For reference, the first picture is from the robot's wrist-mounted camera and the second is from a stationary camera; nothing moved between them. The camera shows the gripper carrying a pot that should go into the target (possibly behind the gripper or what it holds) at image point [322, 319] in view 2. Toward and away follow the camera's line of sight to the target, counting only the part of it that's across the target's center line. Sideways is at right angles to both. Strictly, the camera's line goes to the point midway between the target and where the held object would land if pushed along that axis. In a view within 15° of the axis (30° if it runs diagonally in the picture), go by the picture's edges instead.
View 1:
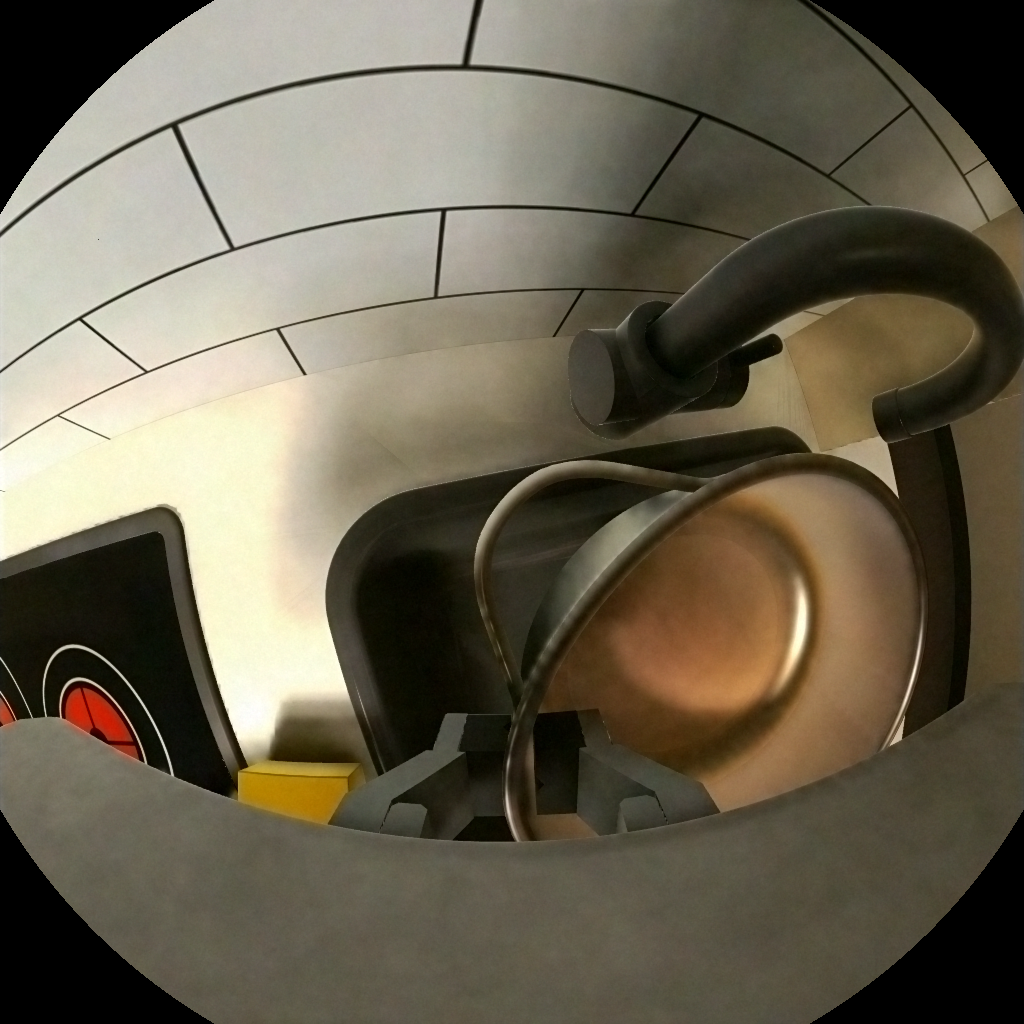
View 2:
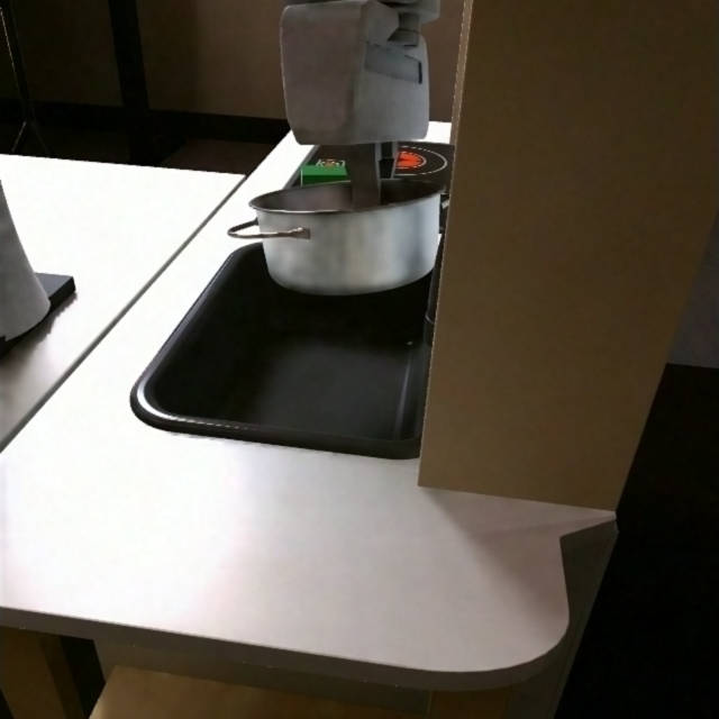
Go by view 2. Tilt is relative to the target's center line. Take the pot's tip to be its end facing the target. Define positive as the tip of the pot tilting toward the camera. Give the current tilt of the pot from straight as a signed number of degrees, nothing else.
11.2

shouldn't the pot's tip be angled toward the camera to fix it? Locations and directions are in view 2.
no

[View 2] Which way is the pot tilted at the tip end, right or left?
Right

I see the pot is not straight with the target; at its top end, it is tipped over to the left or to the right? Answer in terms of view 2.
It is tipped to the left.

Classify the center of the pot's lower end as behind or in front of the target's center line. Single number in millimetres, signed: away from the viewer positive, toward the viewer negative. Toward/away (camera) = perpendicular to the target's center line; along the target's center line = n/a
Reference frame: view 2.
11.3

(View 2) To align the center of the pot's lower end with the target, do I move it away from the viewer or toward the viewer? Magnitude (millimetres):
toward, 11.3 mm
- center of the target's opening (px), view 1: (680, 667)
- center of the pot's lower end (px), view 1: (684, 653)
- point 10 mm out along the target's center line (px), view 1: (695, 673)
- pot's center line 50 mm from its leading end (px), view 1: (775, 732)
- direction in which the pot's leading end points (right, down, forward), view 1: [-0.06, -0.07, 1.00]
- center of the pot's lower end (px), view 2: (354, 276)
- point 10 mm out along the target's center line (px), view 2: (322, 306)
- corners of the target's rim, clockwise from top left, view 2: (249, 240), (451, 259), (439, 446), (130, 409)
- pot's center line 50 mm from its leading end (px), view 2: (347, 197)
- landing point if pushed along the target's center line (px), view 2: (352, 312)
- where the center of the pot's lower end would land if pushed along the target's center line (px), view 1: (644, 639)
